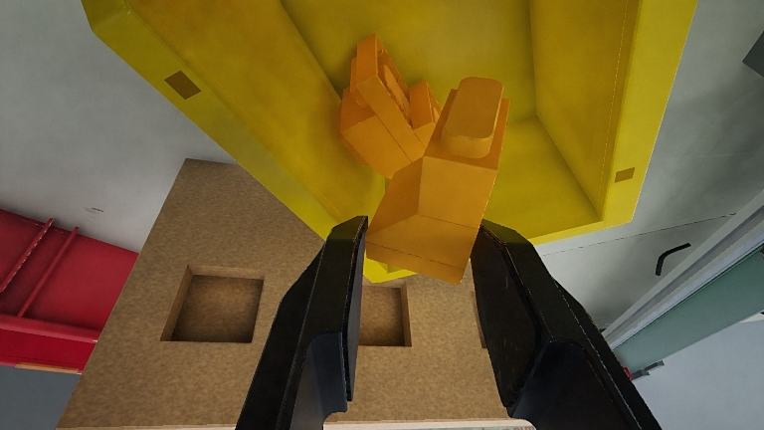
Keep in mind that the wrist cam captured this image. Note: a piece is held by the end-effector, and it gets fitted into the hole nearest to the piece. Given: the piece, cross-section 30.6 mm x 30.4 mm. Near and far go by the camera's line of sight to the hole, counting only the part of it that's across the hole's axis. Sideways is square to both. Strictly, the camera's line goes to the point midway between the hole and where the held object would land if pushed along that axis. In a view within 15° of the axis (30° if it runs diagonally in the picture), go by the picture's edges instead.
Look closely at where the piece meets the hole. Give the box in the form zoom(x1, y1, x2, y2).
zoom(190, 10, 610, 430)
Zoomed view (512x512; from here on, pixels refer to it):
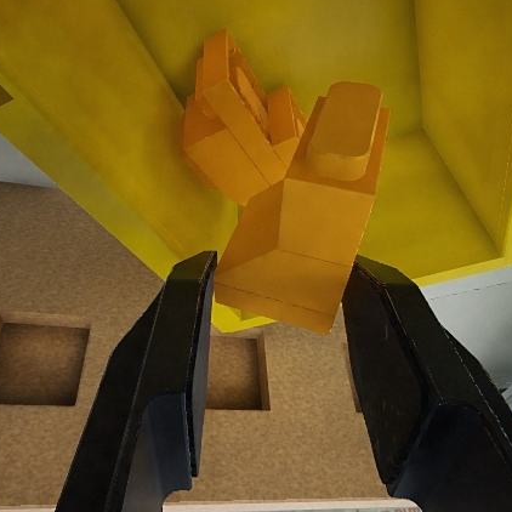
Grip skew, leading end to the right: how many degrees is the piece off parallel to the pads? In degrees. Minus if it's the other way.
1.0
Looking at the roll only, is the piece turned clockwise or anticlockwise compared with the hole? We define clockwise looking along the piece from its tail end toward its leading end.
clockwise
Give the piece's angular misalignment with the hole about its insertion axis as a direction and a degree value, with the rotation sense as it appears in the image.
clockwise 22.1 deg
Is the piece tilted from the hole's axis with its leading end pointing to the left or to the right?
right
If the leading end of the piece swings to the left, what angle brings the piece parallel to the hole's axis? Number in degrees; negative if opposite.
13.5
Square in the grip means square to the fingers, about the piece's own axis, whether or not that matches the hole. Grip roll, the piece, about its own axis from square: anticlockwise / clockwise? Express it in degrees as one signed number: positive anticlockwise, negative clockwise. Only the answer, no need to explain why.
-18.3
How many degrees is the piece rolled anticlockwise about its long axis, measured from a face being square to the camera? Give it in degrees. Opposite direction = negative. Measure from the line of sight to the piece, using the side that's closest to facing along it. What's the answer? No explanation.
-8.9
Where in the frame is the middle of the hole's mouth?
(224, 364)
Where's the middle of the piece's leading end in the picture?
(284, 274)
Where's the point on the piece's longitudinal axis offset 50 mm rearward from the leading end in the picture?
(306, 109)
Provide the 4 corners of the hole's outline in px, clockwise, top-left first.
(182, 322), (263, 327), (270, 410), (178, 408)
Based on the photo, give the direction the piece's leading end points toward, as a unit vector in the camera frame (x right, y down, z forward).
[0.02, 0.65, 0.76]
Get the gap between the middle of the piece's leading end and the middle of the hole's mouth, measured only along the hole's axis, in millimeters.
69.8 mm
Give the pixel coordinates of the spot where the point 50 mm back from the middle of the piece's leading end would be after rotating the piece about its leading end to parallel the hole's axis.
(372, 122)
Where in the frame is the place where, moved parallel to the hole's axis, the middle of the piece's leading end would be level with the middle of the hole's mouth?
(231, 366)
